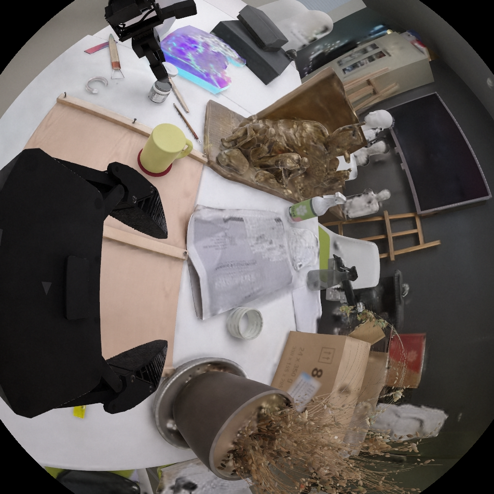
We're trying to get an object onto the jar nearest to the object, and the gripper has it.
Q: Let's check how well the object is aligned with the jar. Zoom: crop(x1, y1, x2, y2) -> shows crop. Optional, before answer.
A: crop(120, 30, 220, 130)
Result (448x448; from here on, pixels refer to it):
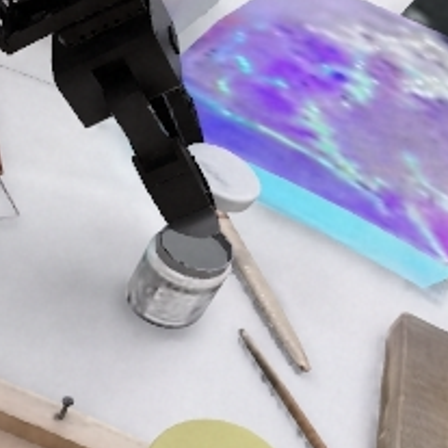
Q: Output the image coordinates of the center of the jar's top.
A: (197, 244)
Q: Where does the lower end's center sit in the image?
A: (212, 182)
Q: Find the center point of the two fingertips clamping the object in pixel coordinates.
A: (209, 210)
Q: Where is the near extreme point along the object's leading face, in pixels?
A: (200, 202)
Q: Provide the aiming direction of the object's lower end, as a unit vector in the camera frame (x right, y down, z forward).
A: [-0.75, 0.20, 0.63]
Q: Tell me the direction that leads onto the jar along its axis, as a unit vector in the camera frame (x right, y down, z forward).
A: [-0.66, 0.16, 0.73]
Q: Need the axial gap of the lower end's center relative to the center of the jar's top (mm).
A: 34.7 mm
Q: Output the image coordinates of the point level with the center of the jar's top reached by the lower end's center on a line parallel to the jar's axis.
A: (189, 220)
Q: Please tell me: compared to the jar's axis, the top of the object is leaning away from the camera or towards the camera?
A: Away
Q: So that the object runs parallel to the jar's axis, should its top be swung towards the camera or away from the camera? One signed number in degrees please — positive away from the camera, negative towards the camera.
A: -4
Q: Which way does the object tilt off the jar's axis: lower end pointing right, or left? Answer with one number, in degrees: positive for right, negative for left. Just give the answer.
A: -7
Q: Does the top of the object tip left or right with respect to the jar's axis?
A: Right
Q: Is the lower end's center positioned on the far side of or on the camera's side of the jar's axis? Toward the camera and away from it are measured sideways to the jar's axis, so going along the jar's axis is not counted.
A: Far side
